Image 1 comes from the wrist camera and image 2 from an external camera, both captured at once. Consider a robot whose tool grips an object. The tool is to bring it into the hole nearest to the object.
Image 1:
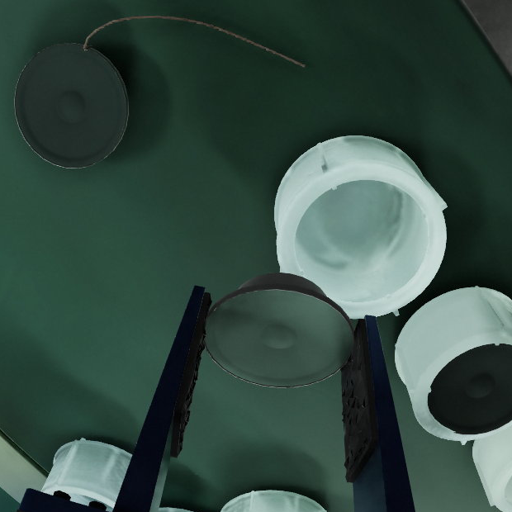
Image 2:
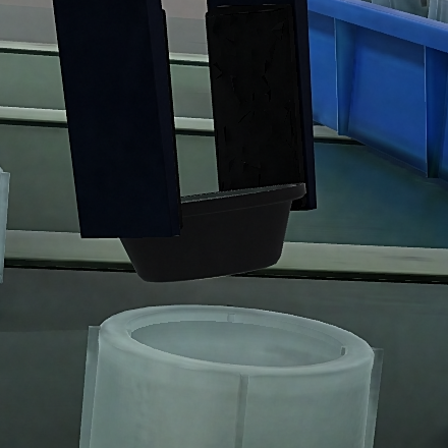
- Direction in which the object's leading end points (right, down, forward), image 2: [0.13, 0.99, 0.10]
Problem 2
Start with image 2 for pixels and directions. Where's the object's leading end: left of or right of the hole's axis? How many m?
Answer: 0.007 m left
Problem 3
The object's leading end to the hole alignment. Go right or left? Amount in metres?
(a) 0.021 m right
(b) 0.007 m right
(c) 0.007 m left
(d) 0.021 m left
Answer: b
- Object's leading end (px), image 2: (210, 276)
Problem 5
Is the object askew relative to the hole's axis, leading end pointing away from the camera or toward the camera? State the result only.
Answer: Toward
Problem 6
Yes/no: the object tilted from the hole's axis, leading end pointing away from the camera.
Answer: No
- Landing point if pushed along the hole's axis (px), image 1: (281, 296)
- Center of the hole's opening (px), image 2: (237, 336)
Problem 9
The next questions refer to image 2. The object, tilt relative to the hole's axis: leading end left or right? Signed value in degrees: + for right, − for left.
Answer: 13
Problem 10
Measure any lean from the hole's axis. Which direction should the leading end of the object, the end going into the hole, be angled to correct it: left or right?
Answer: left
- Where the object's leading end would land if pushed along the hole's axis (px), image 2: (208, 300)
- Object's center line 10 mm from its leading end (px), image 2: (205, 235)
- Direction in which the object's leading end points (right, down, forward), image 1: [0.04, -0.44, 0.90]
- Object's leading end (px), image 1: (281, 303)
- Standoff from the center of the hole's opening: 0.006 m
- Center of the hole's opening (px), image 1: (363, 245)
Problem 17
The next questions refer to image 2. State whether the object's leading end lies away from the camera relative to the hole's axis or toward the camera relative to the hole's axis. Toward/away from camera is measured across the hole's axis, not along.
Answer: Away
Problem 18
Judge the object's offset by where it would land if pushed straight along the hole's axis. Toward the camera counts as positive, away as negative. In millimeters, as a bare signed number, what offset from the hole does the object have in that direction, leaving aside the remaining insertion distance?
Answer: -35
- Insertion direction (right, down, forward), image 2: [-0.10, 0.97, 0.22]
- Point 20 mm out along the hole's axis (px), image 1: (370, 269)
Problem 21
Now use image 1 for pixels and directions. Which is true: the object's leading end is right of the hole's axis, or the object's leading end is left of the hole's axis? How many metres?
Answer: 0.032 m left
